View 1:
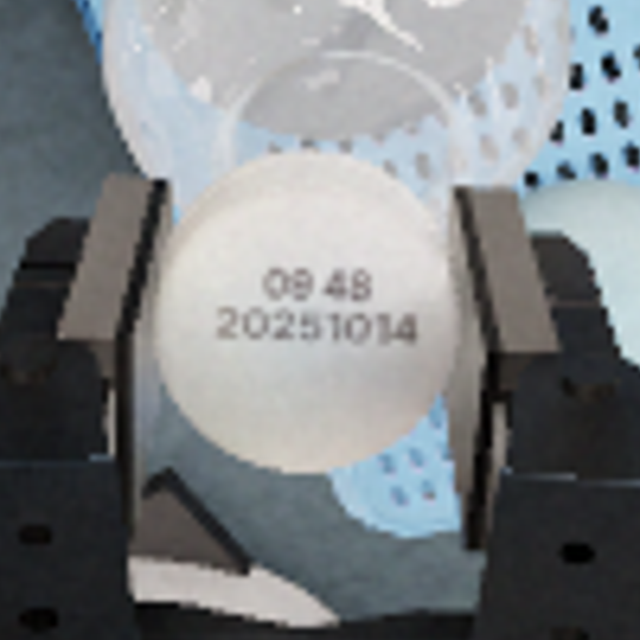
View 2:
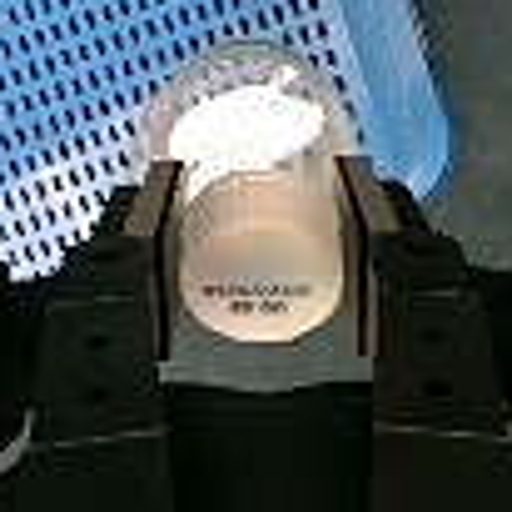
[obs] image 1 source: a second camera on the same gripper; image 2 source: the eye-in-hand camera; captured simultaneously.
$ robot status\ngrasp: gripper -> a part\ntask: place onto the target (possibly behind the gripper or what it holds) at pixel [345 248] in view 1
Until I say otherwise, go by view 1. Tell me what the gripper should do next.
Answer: Swing the part's rear end 24.3° away from the camera, pivoting on its leading end. Move the part 4.2 mm right. Then guide it straight on.
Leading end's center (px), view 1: (305, 295)
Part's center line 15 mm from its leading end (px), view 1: (306, 332)
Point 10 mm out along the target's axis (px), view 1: (347, 305)
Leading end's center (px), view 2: (261, 230)
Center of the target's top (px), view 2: (240, 216)
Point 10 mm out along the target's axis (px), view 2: (238, 231)
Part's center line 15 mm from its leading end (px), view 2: (262, 288)
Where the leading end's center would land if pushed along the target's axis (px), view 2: (261, 217)
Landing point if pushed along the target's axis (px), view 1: (305, 246)
